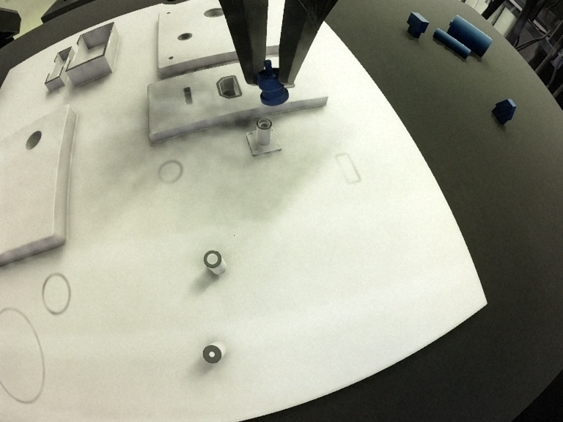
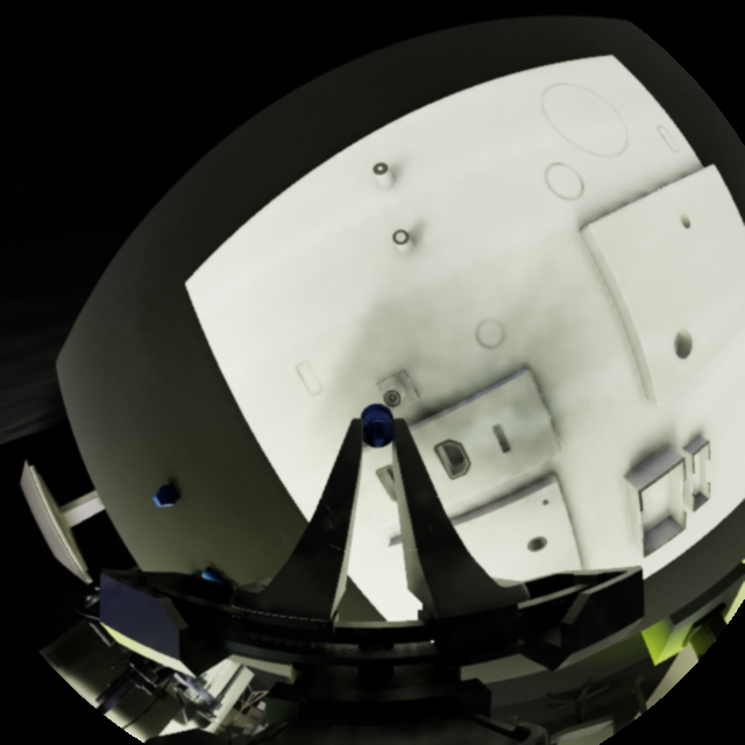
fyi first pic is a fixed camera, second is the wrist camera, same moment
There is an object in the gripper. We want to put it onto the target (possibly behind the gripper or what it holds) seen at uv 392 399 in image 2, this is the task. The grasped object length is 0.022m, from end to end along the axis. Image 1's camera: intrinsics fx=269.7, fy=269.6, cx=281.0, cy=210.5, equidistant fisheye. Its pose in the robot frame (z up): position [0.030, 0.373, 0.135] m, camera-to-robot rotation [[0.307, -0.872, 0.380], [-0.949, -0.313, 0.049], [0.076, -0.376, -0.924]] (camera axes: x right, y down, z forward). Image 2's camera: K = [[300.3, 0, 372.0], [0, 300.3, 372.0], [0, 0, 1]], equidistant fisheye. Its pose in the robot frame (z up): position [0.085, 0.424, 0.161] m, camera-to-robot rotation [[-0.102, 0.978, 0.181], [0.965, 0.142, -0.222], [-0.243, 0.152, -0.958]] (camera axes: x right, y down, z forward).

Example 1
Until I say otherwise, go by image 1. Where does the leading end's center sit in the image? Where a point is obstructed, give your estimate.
[275, 98]

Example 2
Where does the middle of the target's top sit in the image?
[264, 123]

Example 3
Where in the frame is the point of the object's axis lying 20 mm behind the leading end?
[267, 64]

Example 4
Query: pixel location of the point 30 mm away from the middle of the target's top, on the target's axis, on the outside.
[265, 81]

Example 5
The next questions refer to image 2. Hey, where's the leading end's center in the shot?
[376, 418]

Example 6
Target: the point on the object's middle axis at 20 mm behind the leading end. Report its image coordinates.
[378, 440]

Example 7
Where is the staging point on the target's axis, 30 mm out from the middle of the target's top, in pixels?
[378, 417]

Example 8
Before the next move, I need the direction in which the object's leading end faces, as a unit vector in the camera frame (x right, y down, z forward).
[-0.02, -0.28, 0.96]

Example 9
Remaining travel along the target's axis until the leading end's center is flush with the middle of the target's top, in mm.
15.1 mm

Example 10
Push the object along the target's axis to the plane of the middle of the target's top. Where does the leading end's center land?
[384, 409]

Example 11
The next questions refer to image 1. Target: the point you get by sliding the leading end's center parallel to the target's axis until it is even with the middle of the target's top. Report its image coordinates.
[273, 117]

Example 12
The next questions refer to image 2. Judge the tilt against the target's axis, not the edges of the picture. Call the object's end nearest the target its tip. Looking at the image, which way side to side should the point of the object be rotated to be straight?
Right

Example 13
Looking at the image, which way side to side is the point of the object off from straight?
Left

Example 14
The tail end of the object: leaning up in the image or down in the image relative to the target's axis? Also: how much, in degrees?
Down, 7°

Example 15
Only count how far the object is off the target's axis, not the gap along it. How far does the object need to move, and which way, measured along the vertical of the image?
5.2 mm toward the top

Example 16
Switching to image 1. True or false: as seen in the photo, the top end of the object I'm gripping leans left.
True

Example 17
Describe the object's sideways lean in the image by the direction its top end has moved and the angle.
Left, 13°

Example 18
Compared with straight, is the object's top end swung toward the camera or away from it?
The top end is swung away from the camera.

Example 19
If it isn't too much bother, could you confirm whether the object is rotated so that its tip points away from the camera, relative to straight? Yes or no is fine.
No
